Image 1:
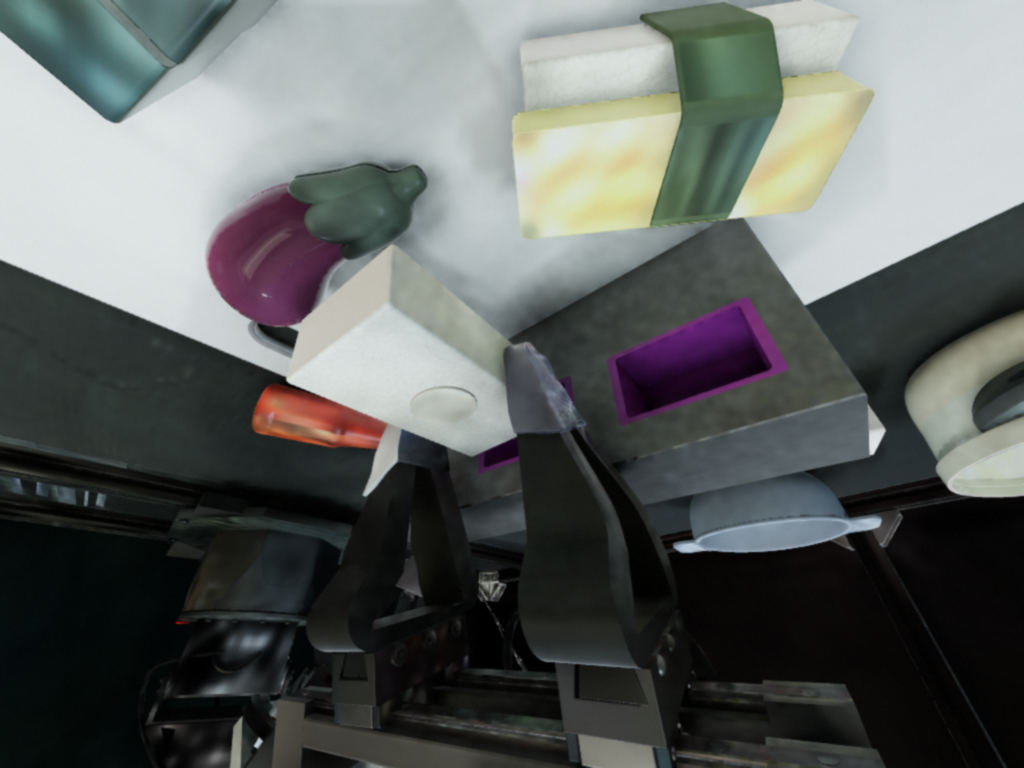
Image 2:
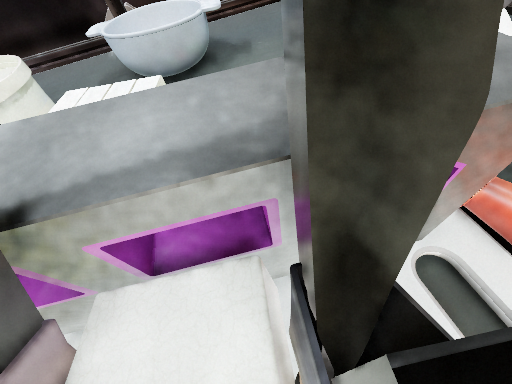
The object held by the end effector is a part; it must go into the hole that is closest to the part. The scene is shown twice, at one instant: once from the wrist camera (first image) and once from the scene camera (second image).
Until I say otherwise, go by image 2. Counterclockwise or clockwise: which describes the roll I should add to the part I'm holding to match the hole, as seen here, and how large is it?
Clockwise, 6°.
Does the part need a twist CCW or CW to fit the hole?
It needs a 6° twist CW.
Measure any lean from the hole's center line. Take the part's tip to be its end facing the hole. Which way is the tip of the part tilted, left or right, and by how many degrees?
Right, 6 degrees
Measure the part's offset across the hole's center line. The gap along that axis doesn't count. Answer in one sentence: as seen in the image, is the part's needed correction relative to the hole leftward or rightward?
Its needed correction is rightward.
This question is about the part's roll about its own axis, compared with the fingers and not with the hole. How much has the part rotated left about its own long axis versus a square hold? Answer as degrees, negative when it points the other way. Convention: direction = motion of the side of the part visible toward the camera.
+6
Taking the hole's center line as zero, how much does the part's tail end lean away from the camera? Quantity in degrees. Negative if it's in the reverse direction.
-4
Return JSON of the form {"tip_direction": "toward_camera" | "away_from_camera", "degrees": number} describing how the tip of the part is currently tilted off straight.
{"tip_direction": "away_from_camera", "degrees": 4}
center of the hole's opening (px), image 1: x=523, y=425
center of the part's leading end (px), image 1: x=507, y=414
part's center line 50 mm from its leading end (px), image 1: x=406, y=354
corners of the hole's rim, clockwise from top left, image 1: x=486, y=415, x=564, y=381, x=570, y=438, x=483, y=468
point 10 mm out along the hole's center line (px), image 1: x=507, y=415
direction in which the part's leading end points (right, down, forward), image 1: [0.57, 0.40, 0.72]
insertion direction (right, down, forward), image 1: [0.63, 0.46, 0.63]
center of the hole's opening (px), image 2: x=200, y=246
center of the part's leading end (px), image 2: x=196, y=288
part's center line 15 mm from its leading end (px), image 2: x=192, y=363
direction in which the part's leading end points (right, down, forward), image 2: [-0.13, -0.72, 0.68]
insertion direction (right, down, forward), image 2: [-0.21, -0.77, 0.60]
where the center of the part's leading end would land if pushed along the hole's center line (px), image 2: x=194, y=246
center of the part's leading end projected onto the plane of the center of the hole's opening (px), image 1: x=525, y=426
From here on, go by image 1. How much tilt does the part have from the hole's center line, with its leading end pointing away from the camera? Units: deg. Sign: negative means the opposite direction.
+7
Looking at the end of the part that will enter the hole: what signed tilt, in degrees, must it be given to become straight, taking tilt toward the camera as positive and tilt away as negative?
7°
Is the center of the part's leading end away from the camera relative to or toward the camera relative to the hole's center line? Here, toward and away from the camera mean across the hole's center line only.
toward
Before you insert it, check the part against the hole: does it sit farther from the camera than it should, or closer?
Closer
